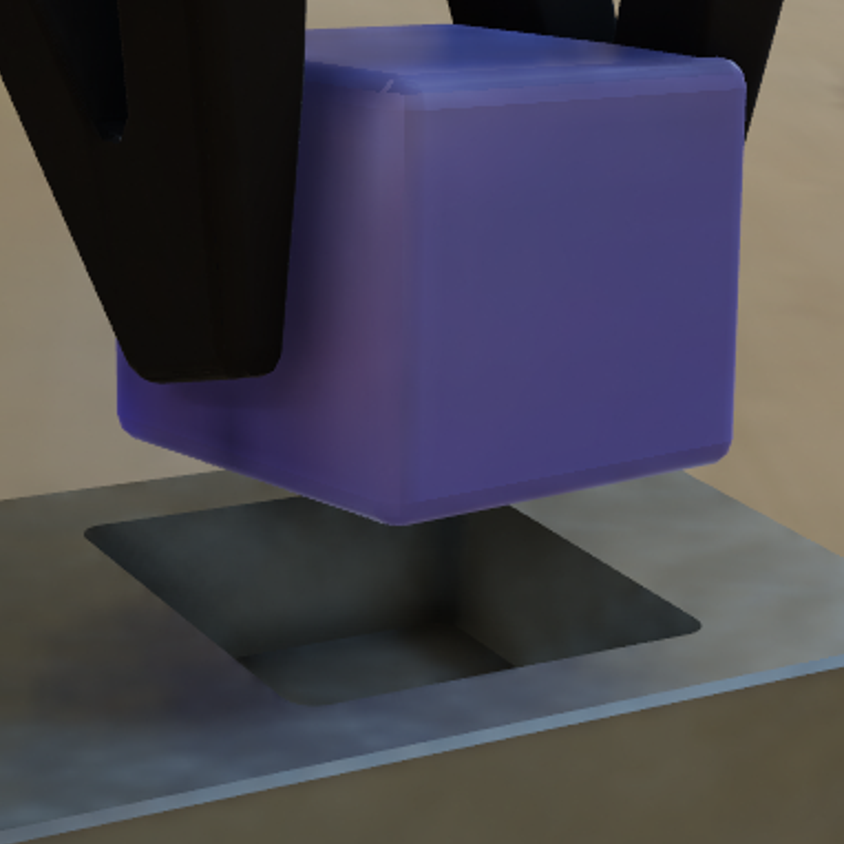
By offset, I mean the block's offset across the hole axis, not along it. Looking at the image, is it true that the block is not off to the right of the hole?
No
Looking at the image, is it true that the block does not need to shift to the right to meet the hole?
Yes
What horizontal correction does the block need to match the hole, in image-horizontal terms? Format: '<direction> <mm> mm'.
left 1.8 mm
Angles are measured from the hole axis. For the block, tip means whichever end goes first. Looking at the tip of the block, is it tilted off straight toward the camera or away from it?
Toward
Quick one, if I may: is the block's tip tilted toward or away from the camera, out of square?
Toward
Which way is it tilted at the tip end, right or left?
right
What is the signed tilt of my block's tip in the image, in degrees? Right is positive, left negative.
3°
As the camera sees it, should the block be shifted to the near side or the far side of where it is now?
the near side
